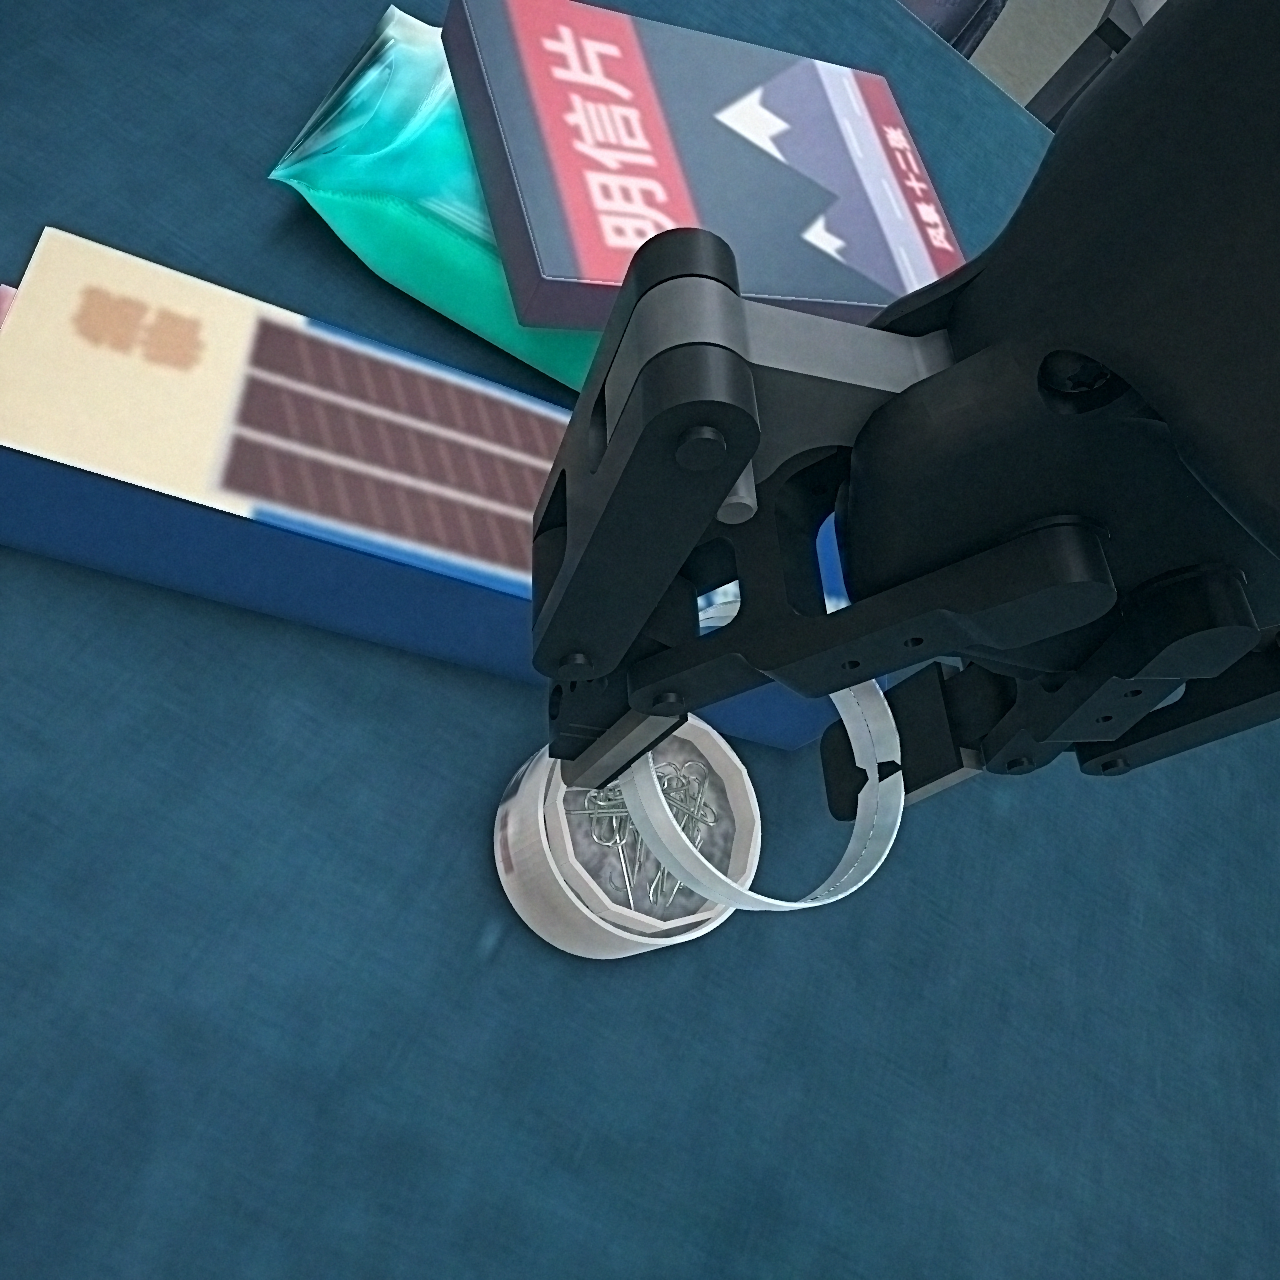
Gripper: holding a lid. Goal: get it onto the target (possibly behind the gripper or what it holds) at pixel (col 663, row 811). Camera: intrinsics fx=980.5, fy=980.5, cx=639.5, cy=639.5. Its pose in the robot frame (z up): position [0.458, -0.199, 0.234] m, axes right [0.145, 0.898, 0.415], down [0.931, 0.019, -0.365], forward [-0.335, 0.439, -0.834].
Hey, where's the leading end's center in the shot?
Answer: [744, 761]

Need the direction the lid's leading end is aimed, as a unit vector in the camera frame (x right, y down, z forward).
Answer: [-0.47, 0.33, 0.82]

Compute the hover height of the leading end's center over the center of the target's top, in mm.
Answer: 34.1 mm

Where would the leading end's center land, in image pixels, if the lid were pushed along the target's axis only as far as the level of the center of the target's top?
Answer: [668, 800]

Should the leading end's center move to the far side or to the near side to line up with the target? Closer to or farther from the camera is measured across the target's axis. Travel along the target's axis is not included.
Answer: Near side

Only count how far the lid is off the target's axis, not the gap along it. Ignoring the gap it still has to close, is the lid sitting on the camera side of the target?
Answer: No

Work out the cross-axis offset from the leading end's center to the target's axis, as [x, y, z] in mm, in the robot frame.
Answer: [2.4, -1.7, 0.0]

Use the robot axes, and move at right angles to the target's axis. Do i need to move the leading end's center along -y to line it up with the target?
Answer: Yes

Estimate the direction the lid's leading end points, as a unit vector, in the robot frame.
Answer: [-0.03, -0.05, -1.00]

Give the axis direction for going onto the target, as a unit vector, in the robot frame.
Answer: [0.00, 0.00, -1.00]

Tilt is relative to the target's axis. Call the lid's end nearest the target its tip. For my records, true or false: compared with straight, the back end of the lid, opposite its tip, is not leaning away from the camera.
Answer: False
